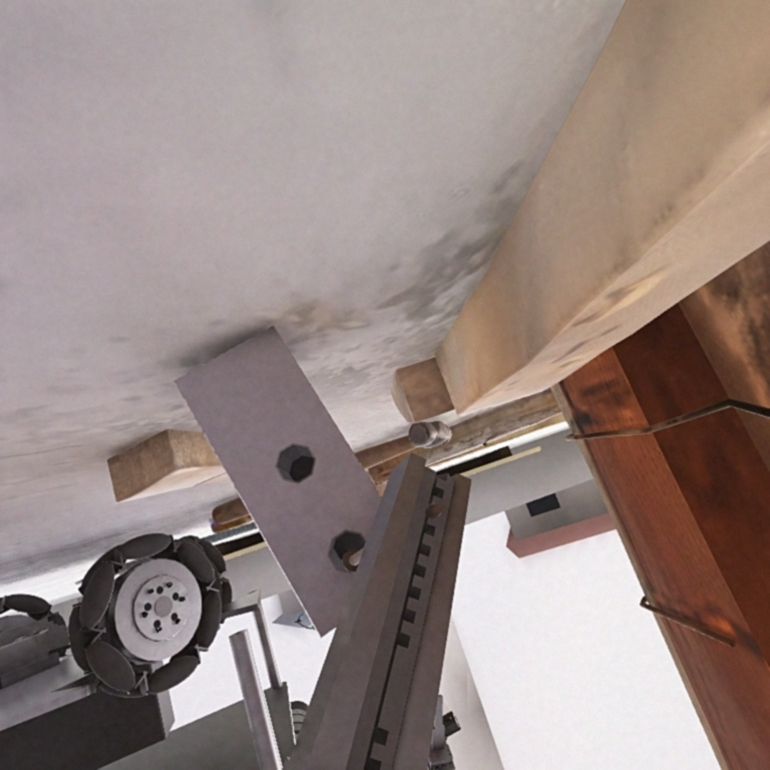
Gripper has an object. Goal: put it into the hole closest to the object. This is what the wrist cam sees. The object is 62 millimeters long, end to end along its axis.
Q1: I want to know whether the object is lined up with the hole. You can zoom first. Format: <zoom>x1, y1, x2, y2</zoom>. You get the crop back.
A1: <zoom>300, 510, 410, 620</zoom>
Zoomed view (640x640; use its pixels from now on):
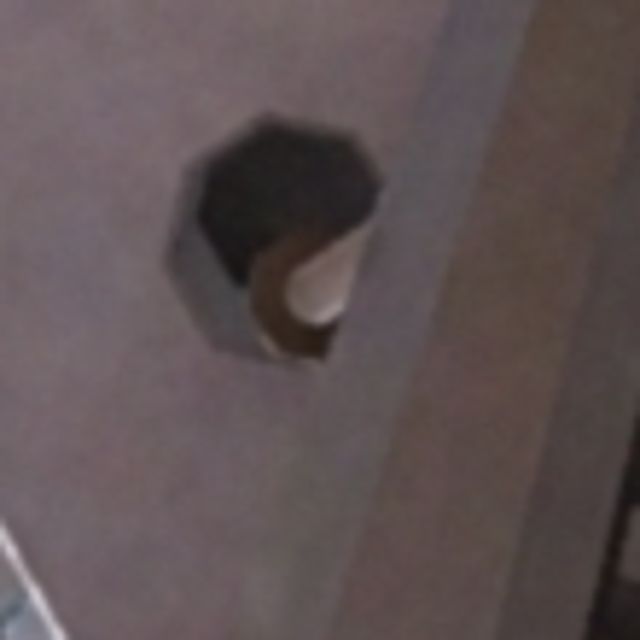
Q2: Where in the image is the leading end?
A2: (306, 297)
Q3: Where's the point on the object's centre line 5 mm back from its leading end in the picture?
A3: (334, 279)
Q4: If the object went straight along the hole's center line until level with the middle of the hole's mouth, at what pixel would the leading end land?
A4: (306, 291)
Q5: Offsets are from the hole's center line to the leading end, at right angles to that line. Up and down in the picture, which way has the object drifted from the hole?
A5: Down
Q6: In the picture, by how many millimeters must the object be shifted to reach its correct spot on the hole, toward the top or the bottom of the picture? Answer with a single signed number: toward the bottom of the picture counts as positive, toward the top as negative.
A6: -2.5 mm
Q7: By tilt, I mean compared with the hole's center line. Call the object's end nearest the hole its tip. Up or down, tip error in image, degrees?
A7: Down 14.3°
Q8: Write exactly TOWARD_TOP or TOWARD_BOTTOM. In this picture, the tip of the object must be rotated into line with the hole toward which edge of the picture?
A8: TOWARD_TOP
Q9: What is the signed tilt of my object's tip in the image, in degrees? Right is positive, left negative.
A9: -16.0°
